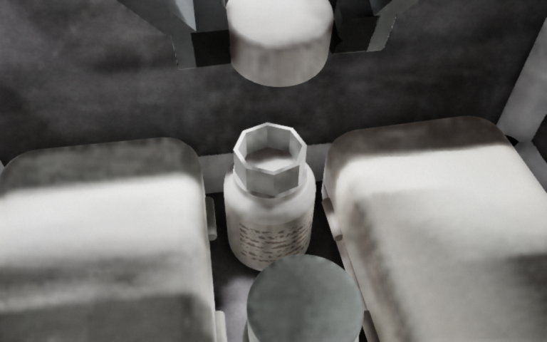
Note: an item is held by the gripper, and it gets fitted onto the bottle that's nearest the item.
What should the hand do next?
Tilt the item's upper end 9° away from the camera, pivoting on its leading end. Shift the item 1.7 mm left and 7.6 mm toward the camera. Then guide it straight on.
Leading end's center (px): [277, 49]
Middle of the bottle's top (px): [270, 147]
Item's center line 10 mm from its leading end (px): [278, 22]
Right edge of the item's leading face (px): [327, 51]
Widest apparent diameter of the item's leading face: 101 px
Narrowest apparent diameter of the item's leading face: 72 px
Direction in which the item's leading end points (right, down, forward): [-0.03, 0.54, 0.84]
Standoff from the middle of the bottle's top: 33.0 mm
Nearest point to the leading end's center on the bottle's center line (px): [271, 65]
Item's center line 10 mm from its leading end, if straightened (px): [278, 18]
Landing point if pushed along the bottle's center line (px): [275, 131]
